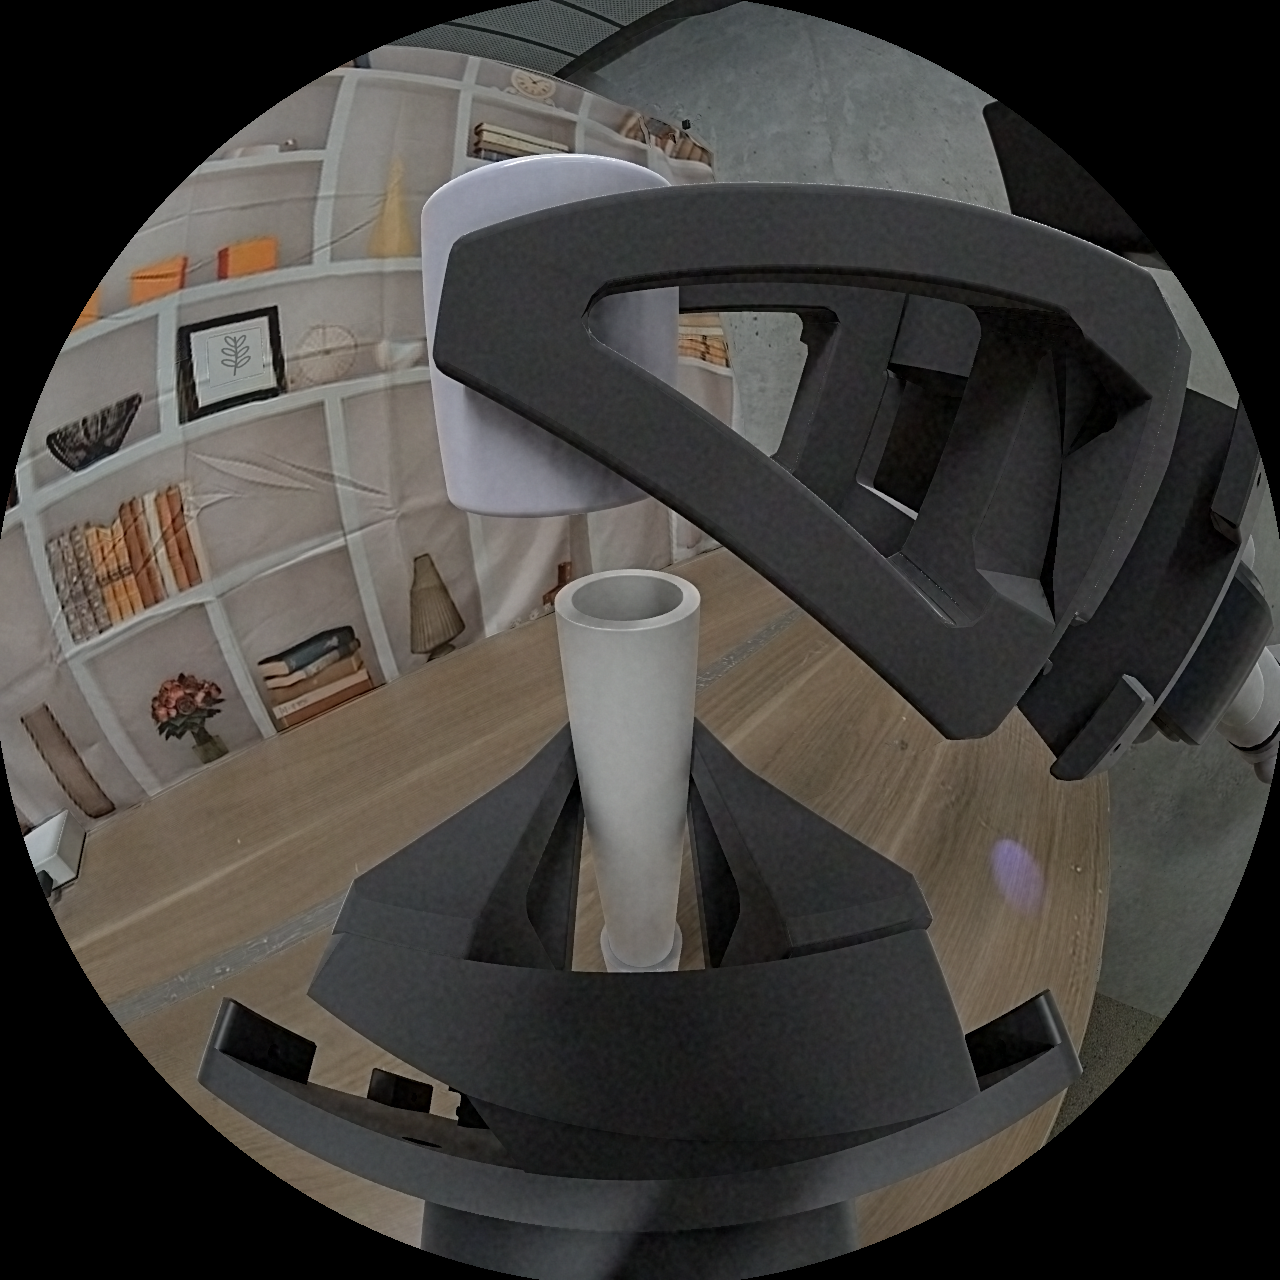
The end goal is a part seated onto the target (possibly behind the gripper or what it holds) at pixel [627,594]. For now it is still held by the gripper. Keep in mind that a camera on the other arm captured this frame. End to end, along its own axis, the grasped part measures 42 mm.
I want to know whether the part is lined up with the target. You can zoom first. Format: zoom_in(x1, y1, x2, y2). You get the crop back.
zoom_in(210, 50, 960, 800)
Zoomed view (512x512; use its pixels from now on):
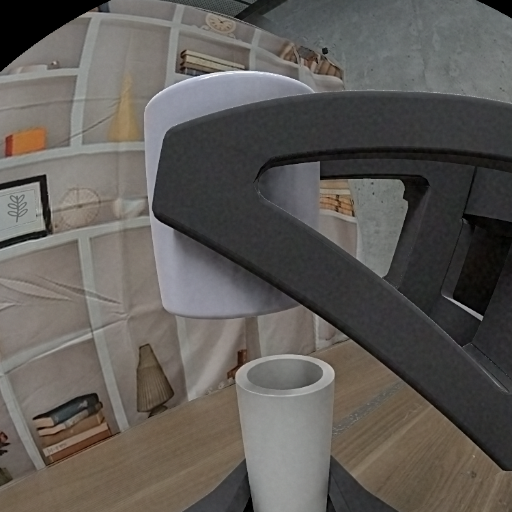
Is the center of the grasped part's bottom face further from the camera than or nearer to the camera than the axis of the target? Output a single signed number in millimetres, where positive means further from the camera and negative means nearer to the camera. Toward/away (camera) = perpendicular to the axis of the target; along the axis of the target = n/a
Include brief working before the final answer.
Leading end at (240, 293), target at (284, 371)
Gap along the axis ≈ 21.9 mm
Pushed straight on, it lands at (247, 384)
Its miss has a component of 10.3 px nearer to the camera
Scale that way ≈ 1.7 px/mm
Offset = 10.3 / 1.7 = 6.1 mm
=> -6.1
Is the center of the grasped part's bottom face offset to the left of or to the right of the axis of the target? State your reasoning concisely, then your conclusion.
Leading end at (240, 293), target at (284, 371)
Gap along the axis ≈ 21.9 mm
Pushed straight on, it lands at (247, 384)
Its miss has a component of 37.7 px to the left
Scale that way ≈ 4.0 px/mm
Offset = 37.7 / 4.0 = 9.4 mm
=> left
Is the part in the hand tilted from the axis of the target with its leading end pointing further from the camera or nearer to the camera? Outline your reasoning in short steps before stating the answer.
Leading end at (240, 293)
30 mm back along its center line: (232, 154)
If it were straight, that would be at (234, 158)
The difference has a component of 4.3 px nearer to the camera
At about 1.33 px/mm, that's 4.3 / 1.33 = 3.2 mm
Its tail end leans asin(3.2 / 30) = 6° that way, so its leading end points further from the camera
=> further
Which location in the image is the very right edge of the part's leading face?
(317, 290)
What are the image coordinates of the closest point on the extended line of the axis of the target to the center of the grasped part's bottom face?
(282, 287)
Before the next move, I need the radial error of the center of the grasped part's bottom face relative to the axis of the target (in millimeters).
11.2
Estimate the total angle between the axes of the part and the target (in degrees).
6
